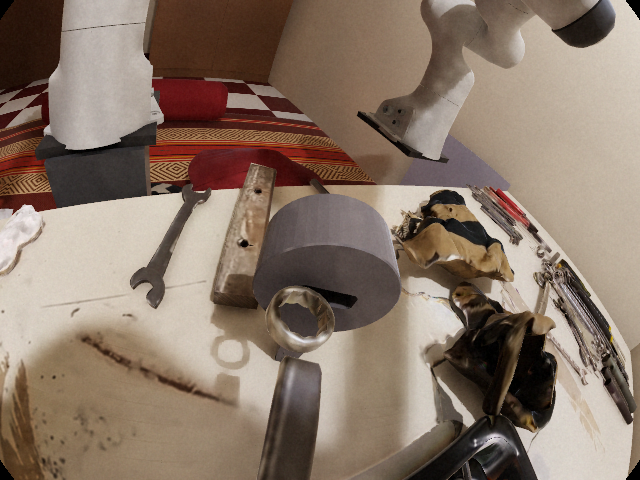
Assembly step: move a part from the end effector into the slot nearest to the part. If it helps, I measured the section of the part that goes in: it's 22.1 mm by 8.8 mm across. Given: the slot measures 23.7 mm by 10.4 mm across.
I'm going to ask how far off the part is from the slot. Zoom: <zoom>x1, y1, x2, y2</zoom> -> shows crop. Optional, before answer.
<zoom>160, 150, 490, 480</zoom>
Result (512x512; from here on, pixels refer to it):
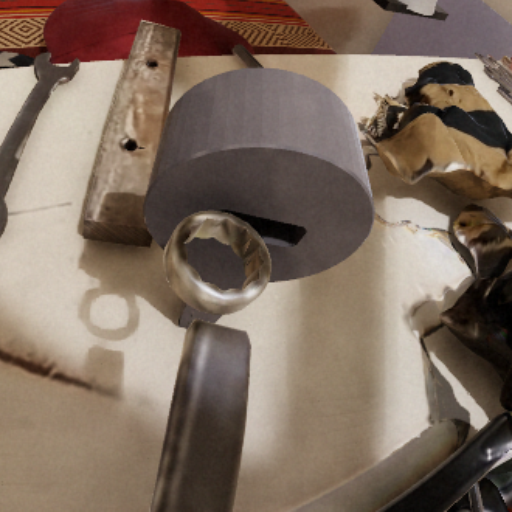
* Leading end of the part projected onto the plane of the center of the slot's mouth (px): (226, 202)
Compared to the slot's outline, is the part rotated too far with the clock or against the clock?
with
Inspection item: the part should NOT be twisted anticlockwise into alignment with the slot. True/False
False
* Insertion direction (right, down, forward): [0.03, -0.68, 0.73]
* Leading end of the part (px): (225, 220)
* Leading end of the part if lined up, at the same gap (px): (258, 247)
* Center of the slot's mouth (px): (258, 229)
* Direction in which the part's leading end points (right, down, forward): [0.12, -0.67, 0.73]
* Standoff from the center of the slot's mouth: 5.3 mm
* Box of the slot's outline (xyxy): [208, 207, 310, 248]
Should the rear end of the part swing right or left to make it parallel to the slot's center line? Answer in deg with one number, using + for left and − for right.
-5
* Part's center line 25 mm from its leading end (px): (205, 323)
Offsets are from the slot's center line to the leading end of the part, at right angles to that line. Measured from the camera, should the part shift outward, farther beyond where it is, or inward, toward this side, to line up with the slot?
Outward
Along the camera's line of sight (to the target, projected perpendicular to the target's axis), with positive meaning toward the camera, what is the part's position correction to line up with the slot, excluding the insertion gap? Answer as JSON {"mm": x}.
{"mm": -10.6}
